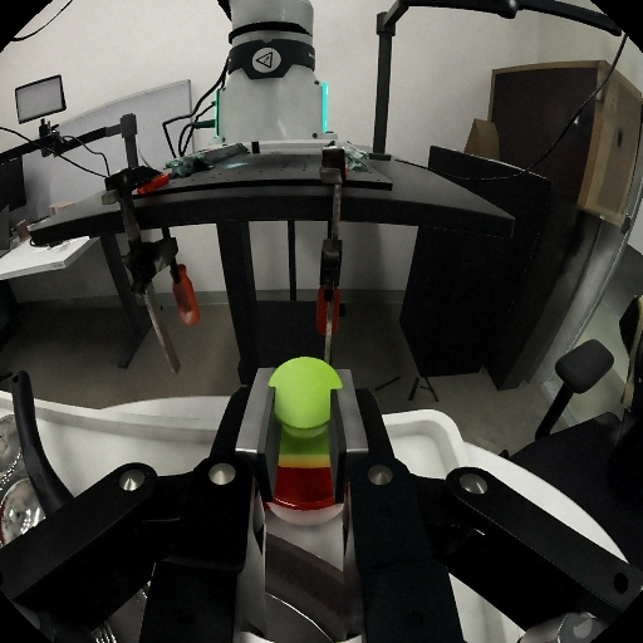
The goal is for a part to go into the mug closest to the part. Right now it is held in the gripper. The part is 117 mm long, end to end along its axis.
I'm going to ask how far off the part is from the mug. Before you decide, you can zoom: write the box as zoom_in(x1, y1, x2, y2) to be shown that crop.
zoom_in(160, 230, 540, 610)
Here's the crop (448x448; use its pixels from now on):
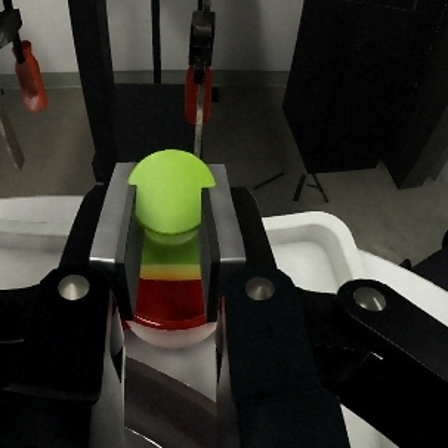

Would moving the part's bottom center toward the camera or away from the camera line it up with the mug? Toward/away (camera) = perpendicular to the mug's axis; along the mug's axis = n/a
away

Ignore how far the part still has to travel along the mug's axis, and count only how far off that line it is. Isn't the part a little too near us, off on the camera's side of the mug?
Yes

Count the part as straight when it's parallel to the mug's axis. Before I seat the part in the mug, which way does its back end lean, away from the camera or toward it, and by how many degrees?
Toward the camera, by 19.5 degrees.

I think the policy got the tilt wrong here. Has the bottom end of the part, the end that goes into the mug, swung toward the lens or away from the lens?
away

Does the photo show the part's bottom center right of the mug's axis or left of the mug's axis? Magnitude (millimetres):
0.6 mm right

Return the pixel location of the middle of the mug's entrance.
[172, 253]

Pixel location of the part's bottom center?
[173, 255]

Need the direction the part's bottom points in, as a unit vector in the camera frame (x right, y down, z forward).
[-0.04, 0.53, 0.84]

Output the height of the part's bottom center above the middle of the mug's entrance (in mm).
6.2

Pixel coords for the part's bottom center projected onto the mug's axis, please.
[172, 248]

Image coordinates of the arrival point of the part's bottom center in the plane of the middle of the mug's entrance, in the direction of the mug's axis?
[173, 260]
